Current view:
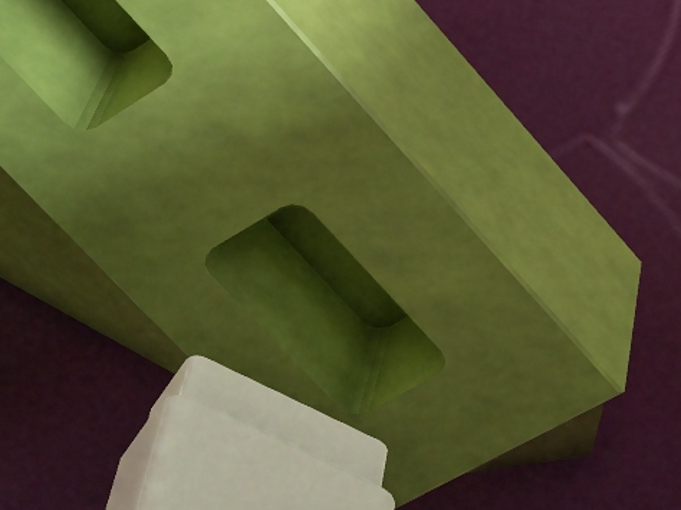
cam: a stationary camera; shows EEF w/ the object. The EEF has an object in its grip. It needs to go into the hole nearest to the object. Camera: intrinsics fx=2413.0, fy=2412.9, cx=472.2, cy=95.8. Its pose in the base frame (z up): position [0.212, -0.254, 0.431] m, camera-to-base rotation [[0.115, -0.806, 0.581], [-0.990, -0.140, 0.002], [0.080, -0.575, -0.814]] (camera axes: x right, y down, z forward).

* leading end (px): [268, 431]
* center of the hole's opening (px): [325, 312]
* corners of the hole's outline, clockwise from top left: [195, 258], [298, 197], [454, 365], [351, 420]
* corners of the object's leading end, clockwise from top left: [192, 351], [392, 446], [341, 509], [145, 417]
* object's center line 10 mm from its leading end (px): [257, 479]
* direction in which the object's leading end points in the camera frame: [0.09, -0.59, 0.80]
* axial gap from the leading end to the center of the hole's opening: 32.2 mm
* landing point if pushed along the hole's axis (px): [310, 301]
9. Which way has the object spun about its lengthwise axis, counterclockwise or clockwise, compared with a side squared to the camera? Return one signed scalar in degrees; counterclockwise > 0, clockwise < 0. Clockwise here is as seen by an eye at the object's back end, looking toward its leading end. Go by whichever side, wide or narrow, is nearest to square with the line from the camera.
-18
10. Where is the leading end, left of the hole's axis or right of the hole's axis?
left
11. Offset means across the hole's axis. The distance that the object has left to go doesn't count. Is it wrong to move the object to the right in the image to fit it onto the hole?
No
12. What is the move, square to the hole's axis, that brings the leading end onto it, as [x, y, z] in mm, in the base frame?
[-0.7, -2.7, -1.5]
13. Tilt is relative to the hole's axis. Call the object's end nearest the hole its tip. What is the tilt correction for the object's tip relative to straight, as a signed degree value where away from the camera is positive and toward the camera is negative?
+3°
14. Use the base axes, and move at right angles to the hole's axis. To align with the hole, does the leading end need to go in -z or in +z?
-z
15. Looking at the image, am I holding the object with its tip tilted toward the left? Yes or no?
Yes
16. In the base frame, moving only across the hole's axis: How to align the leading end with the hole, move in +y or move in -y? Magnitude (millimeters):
-y, 2.7 mm
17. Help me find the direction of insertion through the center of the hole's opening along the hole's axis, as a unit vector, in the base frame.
[0.93, -0.06, -0.36]
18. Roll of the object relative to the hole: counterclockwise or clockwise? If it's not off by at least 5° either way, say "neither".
counterclockwise
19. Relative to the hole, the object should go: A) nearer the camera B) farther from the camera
B
